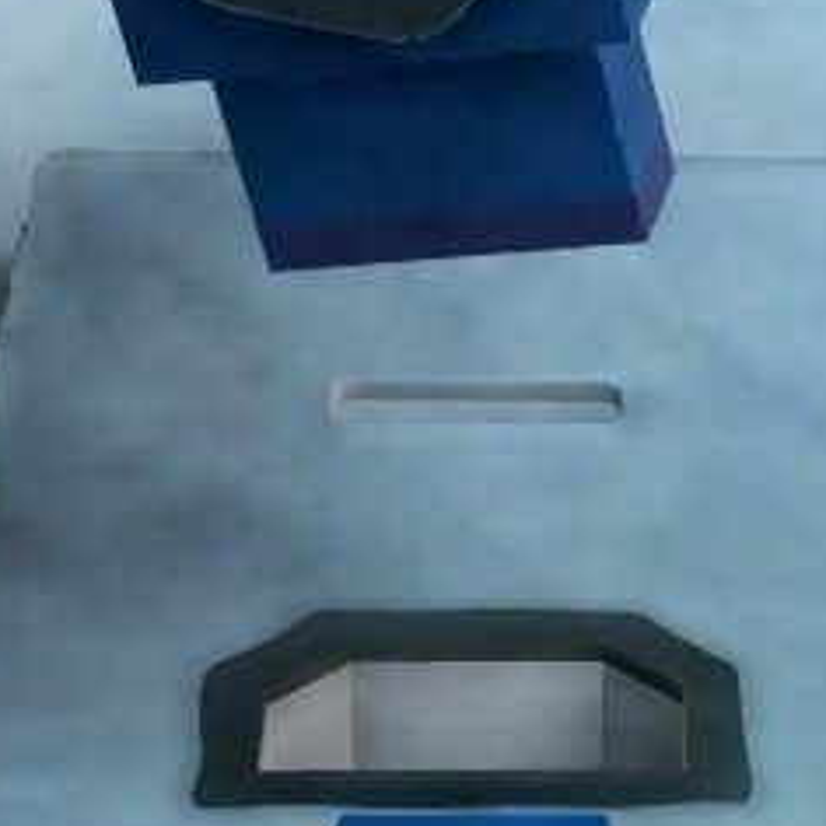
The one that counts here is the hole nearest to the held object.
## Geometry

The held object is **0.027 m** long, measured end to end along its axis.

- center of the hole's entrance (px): (476, 705)
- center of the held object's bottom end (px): (479, 208)
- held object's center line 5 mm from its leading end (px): (450, 107)
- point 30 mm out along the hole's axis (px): (478, 98)
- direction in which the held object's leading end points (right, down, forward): [0.17, 0.85, 0.50]
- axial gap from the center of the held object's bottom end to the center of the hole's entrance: 23.8 mm
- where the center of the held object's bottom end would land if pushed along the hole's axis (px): (477, 679)
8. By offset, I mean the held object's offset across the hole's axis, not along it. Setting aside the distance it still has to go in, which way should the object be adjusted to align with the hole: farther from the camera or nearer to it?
Nearer
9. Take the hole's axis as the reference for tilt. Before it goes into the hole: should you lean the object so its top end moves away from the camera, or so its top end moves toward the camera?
away
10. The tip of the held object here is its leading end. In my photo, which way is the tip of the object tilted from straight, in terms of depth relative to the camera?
Away from the camera
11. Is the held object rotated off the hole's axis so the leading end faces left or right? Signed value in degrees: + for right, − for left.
13.9
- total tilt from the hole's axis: 13.9°
